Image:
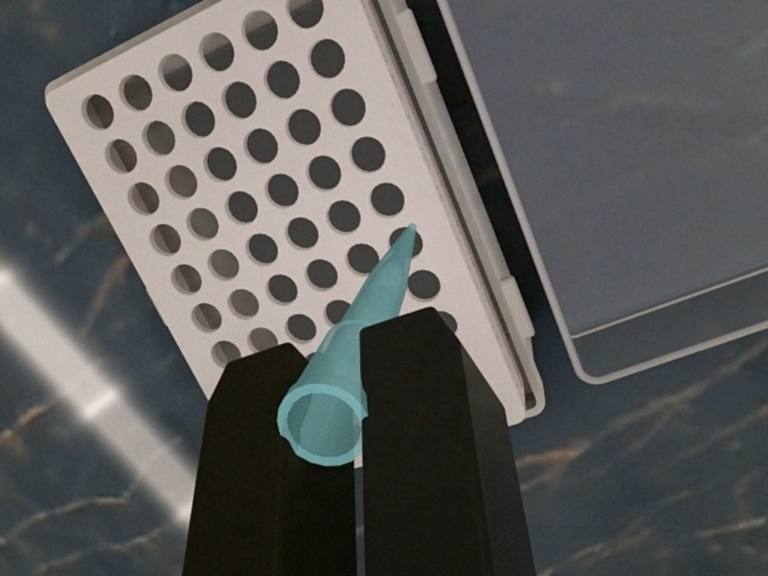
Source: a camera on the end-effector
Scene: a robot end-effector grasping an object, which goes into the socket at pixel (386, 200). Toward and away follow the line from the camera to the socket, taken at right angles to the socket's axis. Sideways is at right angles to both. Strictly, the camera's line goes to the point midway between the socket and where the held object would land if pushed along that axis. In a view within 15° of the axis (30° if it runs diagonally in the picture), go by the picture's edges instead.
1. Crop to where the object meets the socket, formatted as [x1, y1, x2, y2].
[330, 160, 490, 320]
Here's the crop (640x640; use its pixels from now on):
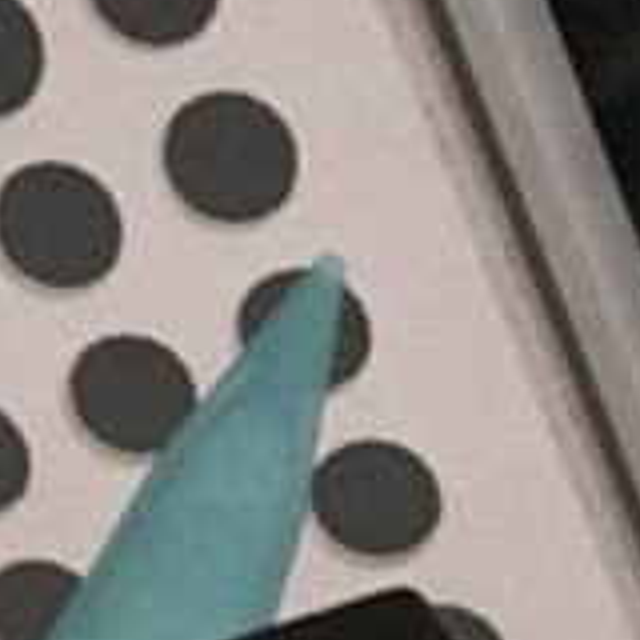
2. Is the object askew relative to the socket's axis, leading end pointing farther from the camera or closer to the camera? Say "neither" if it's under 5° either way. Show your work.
If it were straight, the object would be seen about 16° from end-on
It's seen about 18° from end-on
Its tail end leans 18 - 16 = 2° farther from the camera, so its leading end points closer to the camera
=> neither
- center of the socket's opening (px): [227, 162]
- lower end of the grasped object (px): [329, 268]
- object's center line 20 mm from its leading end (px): [269, 401]
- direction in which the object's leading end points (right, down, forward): [0.17, -0.36, 0.92]
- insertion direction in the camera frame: [0.16, -0.34, 0.93]
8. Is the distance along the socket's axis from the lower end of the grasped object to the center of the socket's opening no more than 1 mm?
no
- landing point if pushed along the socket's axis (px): [364, 196]
